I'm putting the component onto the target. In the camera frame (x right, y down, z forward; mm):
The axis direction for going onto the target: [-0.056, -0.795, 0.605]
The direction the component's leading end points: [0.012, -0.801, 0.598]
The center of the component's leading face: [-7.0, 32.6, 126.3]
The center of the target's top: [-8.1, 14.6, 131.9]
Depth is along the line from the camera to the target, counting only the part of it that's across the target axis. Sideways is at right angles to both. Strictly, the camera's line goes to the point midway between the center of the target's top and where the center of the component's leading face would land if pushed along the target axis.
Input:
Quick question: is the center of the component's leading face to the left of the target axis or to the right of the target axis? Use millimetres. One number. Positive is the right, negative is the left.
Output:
+0.4

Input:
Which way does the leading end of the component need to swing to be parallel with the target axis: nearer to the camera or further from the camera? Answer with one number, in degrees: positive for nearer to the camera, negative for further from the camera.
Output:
-1

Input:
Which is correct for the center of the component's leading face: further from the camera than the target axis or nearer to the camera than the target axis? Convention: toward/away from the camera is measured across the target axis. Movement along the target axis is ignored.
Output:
Further

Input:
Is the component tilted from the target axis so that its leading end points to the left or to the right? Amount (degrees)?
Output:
Right, 4 deg
